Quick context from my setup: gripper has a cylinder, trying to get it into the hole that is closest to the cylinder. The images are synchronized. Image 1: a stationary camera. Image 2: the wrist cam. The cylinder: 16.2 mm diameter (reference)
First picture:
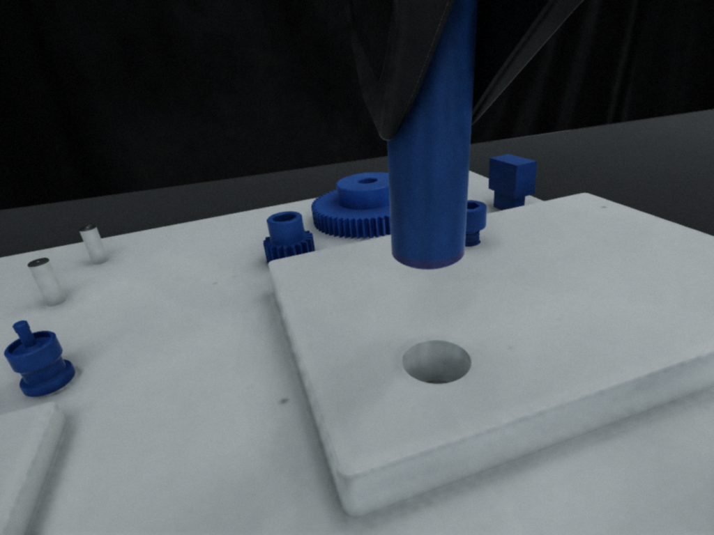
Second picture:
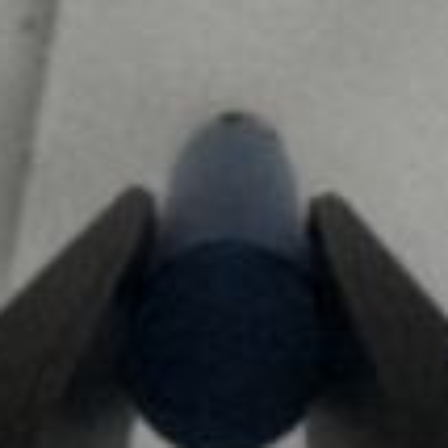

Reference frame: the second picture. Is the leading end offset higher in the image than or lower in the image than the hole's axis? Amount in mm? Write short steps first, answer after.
Leading end at (232, 186), hole at (232, 167)
Gap along the axis ≈ 29.0 mm
Pushed straight in, it lands at (232, 153)
Its miss has a component of 14.0 px up in the image
Scale that way ≈ 6.62 px/mm
Offset = 14.0 / 6.62 = 2.1 mm
Answer: 2.1 mm higher
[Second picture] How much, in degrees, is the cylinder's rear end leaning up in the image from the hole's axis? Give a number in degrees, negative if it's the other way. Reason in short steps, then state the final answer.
Leading end at (232, 186)
30 mm back along its center line: (229, 263)
If it were straight, that would be at (232, 240)
The difference has a component of 23.2 px down in the image
At about 10.89 px/mm, that's 23.2 / 10.89 = 2.1 mm
Its rear end leans asin(2.1 / 30) = 4° that way, so its leading end points up in the image
Answer: -4
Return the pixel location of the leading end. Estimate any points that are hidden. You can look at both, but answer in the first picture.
(427, 252)
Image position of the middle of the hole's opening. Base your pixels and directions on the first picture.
(436, 360)
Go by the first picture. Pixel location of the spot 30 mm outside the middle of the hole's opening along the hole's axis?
(433, 251)
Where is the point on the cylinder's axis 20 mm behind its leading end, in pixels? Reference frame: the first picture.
(428, 165)
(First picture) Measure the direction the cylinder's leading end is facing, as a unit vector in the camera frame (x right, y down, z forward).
[0.08, 0.86, 0.51]
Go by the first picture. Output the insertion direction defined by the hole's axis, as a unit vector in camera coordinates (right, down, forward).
[0.10, 0.89, 0.44]
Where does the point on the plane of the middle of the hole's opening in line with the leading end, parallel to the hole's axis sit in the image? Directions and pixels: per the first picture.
(430, 355)
